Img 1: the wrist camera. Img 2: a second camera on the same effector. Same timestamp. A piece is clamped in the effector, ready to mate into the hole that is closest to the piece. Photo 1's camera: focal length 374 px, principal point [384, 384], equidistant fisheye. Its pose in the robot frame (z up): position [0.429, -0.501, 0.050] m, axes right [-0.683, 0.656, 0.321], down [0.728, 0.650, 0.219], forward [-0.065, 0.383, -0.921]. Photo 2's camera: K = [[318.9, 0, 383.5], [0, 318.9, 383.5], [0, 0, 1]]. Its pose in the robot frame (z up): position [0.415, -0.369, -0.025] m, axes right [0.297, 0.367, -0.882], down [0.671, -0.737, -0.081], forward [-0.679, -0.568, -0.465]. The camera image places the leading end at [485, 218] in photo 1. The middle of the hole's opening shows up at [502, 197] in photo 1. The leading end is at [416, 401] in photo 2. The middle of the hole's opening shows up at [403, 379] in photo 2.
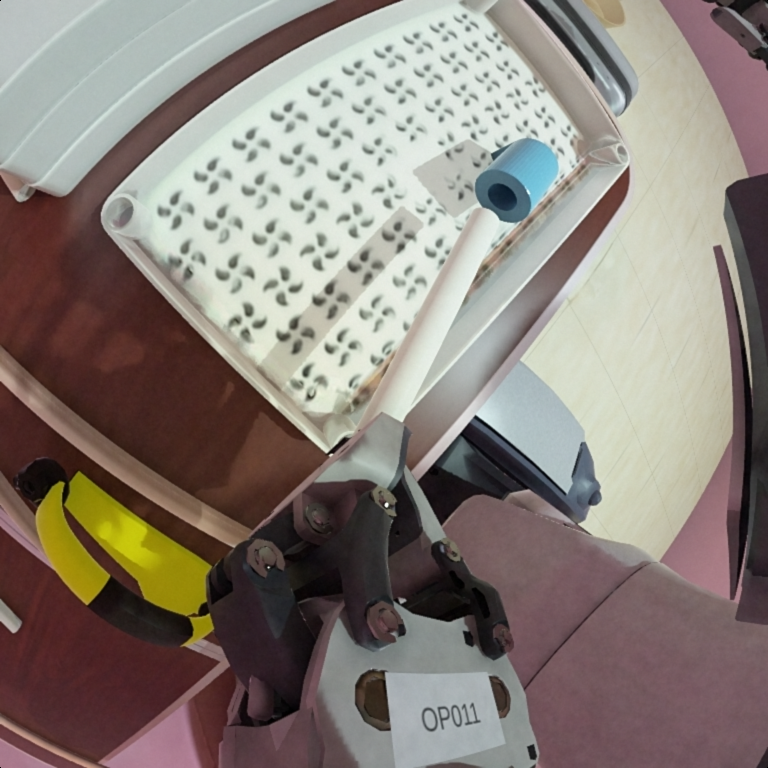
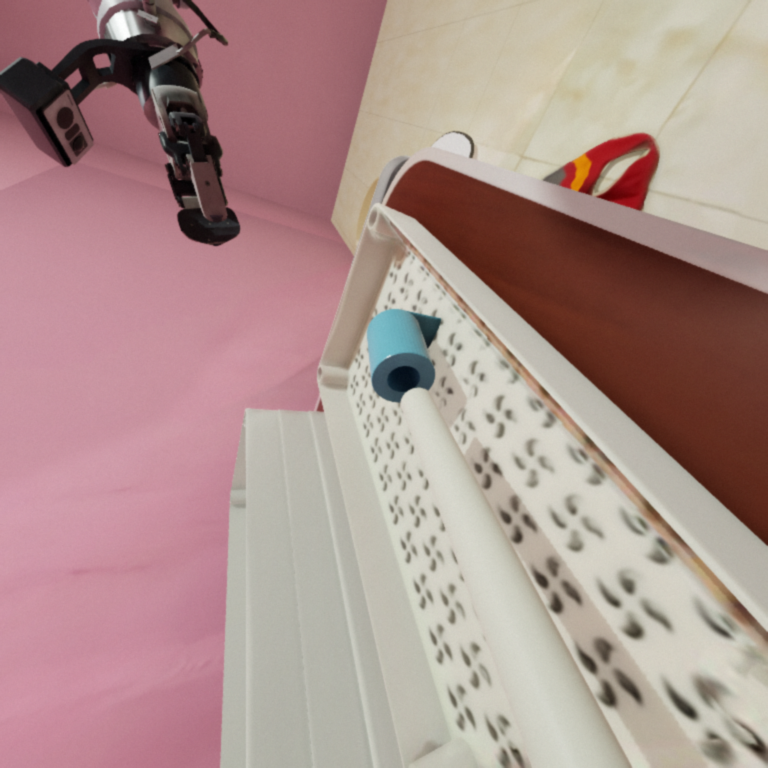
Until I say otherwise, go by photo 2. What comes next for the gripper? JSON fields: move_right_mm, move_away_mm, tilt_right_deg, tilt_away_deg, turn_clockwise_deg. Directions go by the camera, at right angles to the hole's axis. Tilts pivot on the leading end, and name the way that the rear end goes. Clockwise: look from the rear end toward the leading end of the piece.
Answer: {"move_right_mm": -3.7, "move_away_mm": -0.4, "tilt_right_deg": -6, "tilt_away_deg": 9, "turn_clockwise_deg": 0}
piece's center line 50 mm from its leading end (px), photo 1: [447, 293]
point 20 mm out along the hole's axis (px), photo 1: [485, 216]
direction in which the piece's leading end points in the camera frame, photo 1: [0.46, -0.87, 0.20]
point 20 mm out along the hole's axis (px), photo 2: [409, 405]
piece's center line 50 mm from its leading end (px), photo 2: [451, 479]
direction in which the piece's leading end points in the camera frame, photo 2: [-0.15, -0.49, 0.86]
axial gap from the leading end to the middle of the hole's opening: 17.9 mm
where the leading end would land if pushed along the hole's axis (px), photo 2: [410, 378]
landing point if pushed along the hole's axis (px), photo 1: [499, 201]
